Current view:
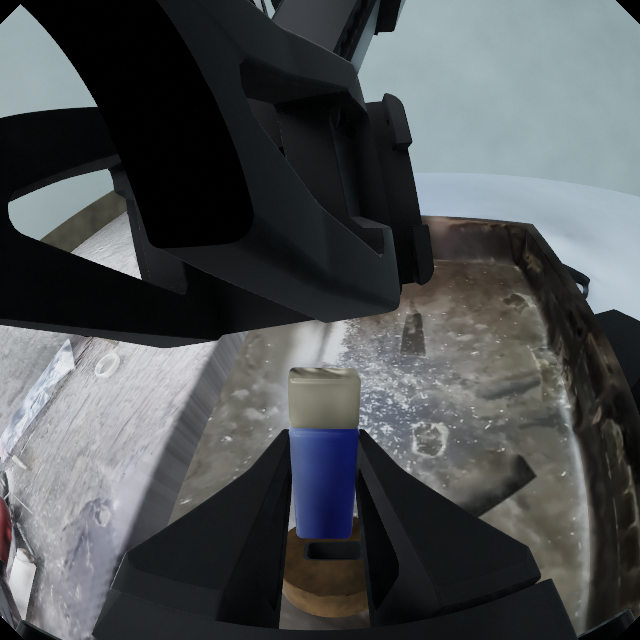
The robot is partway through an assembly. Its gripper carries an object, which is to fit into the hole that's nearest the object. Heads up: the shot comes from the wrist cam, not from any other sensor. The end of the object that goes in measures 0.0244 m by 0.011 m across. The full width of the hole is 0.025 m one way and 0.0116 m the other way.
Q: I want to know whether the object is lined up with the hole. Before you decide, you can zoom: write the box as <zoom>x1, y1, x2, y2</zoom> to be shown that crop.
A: <zoom>220, 330, 490, 600</zoom>
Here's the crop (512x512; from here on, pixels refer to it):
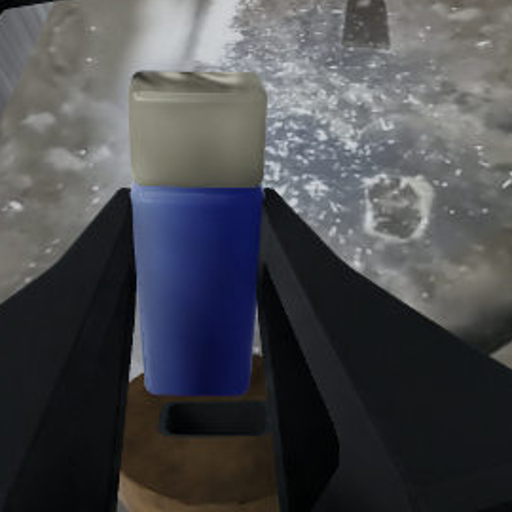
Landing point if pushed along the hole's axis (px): (200, 417)
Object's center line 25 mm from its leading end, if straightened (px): (189, 303)
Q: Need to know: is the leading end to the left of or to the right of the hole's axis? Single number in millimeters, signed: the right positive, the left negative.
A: -3.9
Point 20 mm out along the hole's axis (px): (212, 363)
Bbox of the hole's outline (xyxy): [165, 402, 268, 435]
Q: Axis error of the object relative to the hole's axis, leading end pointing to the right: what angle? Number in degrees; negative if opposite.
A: -4
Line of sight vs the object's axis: 38°
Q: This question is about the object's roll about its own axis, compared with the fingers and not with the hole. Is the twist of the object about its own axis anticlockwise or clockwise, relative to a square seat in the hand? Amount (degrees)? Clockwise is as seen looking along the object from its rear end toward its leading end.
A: 2° clockwise
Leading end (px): (197, 383)
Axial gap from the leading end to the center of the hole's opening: 12.5 mm
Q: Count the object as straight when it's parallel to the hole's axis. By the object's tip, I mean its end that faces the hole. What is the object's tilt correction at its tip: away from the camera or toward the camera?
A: The tip needs 9° toward the camera.
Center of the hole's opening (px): (216, 418)
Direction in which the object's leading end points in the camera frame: [-0.01, 0.98, 0.20]
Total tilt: 10°
